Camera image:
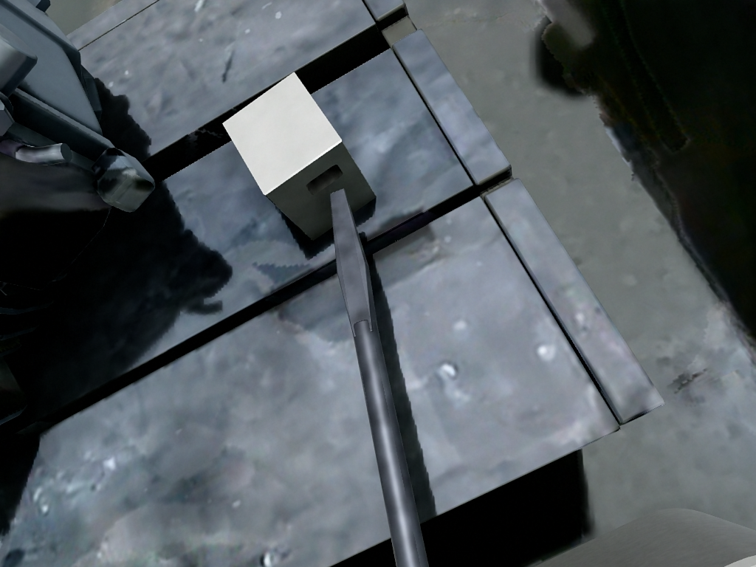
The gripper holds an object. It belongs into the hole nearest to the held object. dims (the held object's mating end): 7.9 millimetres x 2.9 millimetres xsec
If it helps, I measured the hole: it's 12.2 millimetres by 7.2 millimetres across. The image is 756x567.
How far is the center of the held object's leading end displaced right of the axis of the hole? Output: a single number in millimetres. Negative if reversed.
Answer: 1.4
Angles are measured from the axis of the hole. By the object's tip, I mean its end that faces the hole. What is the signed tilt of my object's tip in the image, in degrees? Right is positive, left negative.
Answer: 17°
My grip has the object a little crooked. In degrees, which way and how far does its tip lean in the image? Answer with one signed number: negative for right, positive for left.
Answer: -17°
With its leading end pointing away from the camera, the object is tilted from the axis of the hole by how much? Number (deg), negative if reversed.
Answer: 9
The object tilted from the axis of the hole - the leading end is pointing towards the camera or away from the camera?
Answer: Away
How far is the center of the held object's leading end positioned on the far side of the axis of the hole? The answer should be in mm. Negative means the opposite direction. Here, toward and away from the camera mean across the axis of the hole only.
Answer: 3.1
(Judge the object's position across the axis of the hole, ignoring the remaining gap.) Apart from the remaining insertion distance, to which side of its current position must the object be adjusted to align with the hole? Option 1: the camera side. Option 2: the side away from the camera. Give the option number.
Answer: 1
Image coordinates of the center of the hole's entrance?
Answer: [324, 180]
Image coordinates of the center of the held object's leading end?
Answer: [337, 191]
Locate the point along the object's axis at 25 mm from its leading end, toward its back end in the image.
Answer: [350, 255]
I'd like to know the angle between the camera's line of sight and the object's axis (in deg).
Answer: 50
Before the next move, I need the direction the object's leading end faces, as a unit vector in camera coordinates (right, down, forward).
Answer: [-0.19, -0.84, 0.50]
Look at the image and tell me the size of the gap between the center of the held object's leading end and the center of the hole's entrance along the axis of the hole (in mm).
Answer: 4.2
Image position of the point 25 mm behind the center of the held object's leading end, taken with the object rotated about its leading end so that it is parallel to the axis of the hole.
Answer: [376, 250]
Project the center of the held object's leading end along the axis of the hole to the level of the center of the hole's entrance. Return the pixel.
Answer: [331, 182]
